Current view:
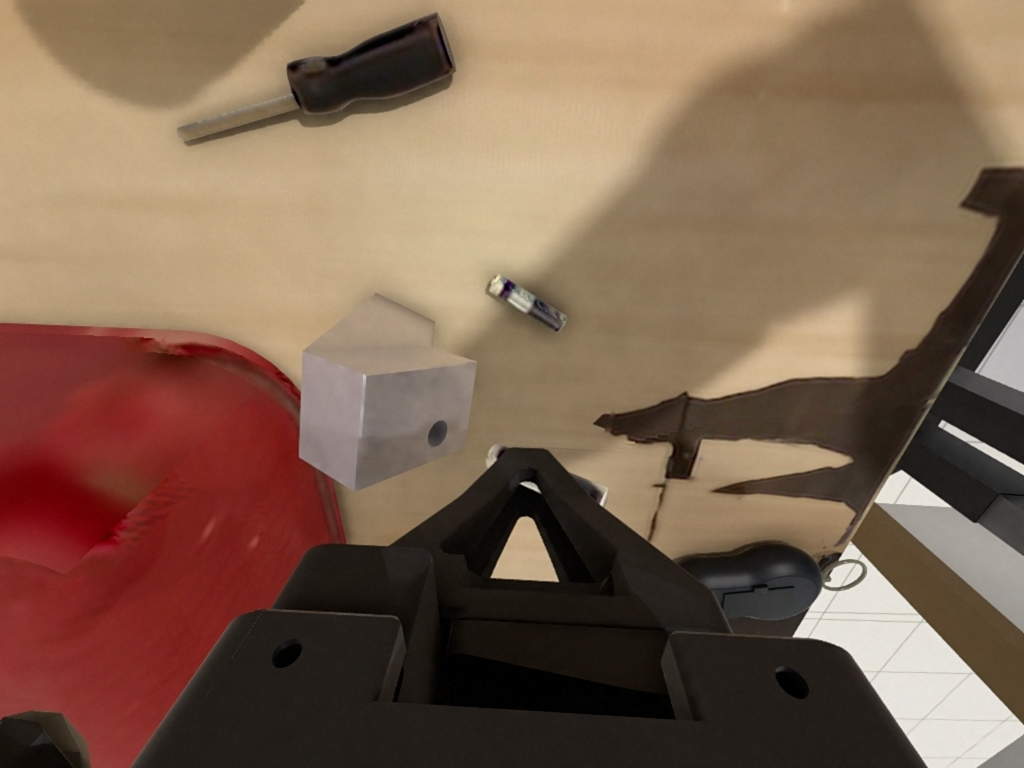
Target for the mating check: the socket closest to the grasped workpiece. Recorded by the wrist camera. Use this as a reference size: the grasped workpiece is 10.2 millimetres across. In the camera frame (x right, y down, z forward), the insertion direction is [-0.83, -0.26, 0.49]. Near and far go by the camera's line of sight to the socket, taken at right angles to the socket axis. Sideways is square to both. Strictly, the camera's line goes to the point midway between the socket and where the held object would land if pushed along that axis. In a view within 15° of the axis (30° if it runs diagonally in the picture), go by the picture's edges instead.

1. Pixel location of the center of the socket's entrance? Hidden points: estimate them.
(437, 433)
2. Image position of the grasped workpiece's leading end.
(491, 454)
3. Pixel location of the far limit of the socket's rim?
(445, 436)
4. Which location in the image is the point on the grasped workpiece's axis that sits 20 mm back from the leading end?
(537, 475)
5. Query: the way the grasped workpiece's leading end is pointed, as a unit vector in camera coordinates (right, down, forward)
[-0.83, -0.26, 0.49]
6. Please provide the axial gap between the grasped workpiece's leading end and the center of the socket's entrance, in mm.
26.8
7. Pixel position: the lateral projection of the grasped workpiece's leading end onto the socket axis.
(490, 456)
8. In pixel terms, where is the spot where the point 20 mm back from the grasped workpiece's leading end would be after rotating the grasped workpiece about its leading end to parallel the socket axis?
(537, 474)
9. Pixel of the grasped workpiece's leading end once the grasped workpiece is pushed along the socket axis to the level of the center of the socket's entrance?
(438, 431)
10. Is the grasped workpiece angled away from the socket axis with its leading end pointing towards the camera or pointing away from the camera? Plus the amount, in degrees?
0°
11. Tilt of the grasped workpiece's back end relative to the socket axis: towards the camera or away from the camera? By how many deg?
0°
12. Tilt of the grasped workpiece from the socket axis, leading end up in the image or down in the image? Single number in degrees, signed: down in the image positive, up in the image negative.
0
